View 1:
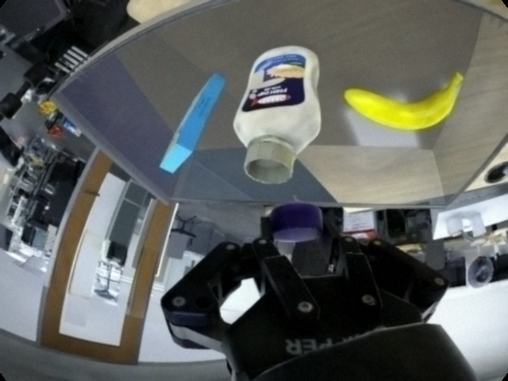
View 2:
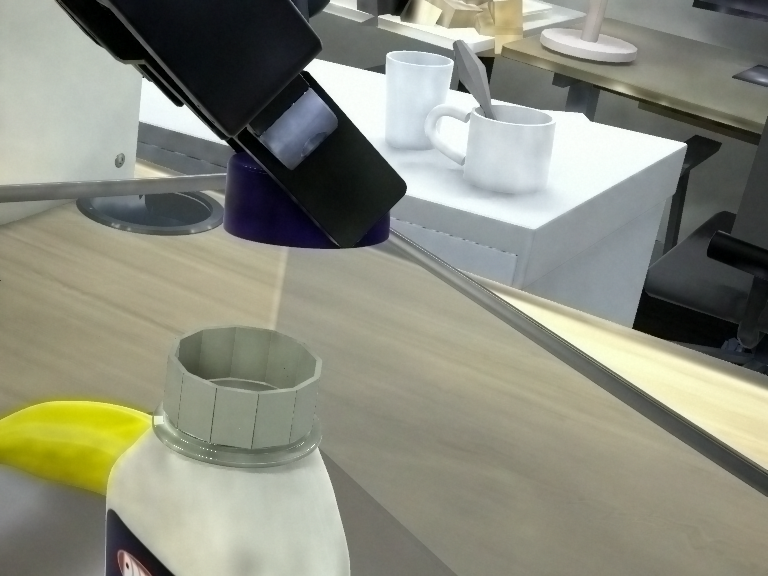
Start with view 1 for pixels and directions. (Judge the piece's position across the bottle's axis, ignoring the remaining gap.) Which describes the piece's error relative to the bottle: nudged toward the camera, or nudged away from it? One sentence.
It's nudged away from the camera.
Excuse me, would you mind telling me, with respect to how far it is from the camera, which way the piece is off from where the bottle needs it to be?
Too far from the camera
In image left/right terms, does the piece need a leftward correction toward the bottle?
Yes
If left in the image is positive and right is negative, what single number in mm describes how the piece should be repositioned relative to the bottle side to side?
+24.3 mm
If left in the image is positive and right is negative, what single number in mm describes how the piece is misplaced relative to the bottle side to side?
-24.3 mm
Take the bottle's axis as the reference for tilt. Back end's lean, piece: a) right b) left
a
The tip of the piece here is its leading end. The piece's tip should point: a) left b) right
b
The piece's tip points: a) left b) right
a
